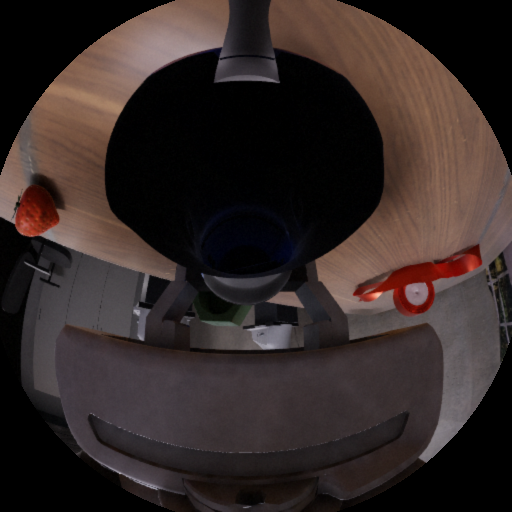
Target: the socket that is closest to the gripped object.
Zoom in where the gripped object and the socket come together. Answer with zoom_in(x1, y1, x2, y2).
zoom_in(80, 70, 390, 380)
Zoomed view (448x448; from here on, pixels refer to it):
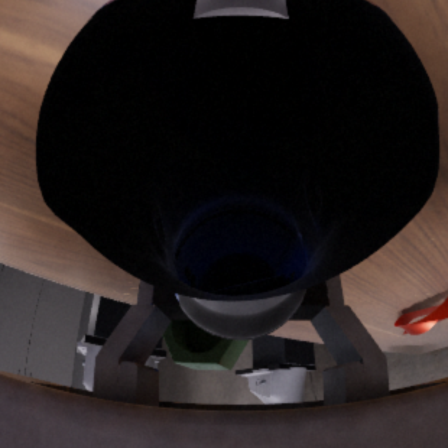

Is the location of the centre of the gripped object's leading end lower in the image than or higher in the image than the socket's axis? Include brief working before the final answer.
Leading end at (240, 299), socket at (198, 324)
Gap along the axis ≈ 52.5 mm
Pushed straight in, it lands at (254, 328)
Its miss has a component of 5.5 px down in the image
Scale that way ≈ 1.5 px/mm
Offset = 5.5 / 1.5 = 3.7 mm
=> Lower

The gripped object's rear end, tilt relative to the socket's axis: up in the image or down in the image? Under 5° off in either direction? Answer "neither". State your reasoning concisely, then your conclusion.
Leading end at (240, 299)
50 mm back along its center line: (240, 274)
If it were straight, that would be at (210, 236)
The difference has a component of 36.8 px down in the image
At about 3.18 px/mm, that's 36.8 / 3.18 = 11.6 mm
Its rear end leans asin(11.6 / 50) = 13° that way, so its leading end points up in the image
=> Down

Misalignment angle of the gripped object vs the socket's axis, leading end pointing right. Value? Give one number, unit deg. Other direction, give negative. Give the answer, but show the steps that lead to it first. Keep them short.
Leading end at (240, 299)
50 mm back along its center line: (240, 274)
If it were straight, that would be at (210, 236)
The difference has a component of 30.7 px right
At about 3.58 px/mm, that's 30.7 / 3.58 = 8.6 mm
Its rear end leans asin(8.6 / 50) = 10° that way, so its leading end points left
=> -10

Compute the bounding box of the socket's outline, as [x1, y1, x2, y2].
[171, 297, 226, 353]

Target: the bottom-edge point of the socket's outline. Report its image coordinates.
(196, 353)

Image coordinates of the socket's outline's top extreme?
(200, 297)

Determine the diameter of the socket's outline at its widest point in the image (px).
58 px

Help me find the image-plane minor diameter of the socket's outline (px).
53 px

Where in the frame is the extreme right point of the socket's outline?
(226, 324)

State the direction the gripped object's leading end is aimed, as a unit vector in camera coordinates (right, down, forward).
[-0.05, 0.24, 0.97]

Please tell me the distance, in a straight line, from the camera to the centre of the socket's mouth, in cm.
17.8 cm

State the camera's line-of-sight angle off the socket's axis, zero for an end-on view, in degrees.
25°
